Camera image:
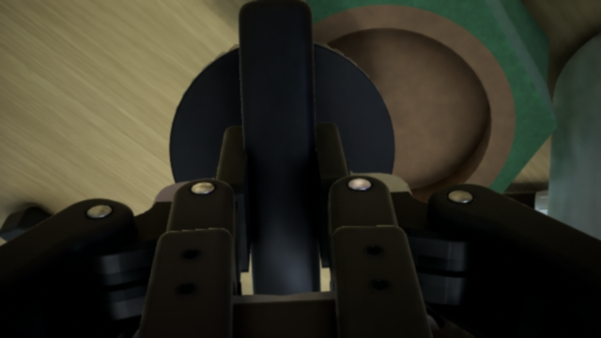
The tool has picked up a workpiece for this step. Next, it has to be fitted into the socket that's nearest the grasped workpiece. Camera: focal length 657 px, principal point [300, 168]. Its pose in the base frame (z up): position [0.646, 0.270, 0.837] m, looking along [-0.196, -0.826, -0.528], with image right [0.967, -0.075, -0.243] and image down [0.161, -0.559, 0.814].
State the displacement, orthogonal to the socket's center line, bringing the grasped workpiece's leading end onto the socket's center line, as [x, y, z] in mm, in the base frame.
[32.5, 0.0, -2.0]

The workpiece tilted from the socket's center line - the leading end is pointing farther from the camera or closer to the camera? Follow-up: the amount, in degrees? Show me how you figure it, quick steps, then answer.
Leading end at [282, 138]
50 mm back along its center line: [282, 182]
If it were straight, that would be at [241, 230]
The difference has a component of 49.7 px closer to the camera
At about 2.95 px/mm, that's 49.7 / 2.95 = 16.8 mm
Its rear end leans asin(16.8 / 50) = 20° that way, so its leading end points farther from the camera
Final answer: farther, 20°

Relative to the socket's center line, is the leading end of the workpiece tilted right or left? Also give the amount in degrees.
left, 8°

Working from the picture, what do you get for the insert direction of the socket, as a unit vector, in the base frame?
[-0.06, -0.39, -0.92]

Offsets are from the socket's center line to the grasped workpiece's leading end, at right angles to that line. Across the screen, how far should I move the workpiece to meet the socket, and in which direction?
31.6 mm to the right

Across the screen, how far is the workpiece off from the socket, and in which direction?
31.6 mm to the left
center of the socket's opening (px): [384, 126]
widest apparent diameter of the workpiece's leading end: 205 px
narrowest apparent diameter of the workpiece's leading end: 199 px
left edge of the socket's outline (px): [286, 95]
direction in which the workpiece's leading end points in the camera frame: [-0.03, -0.28, 0.96]
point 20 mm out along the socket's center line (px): [379, 156]
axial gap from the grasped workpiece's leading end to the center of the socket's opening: 14.7 mm
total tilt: 21°
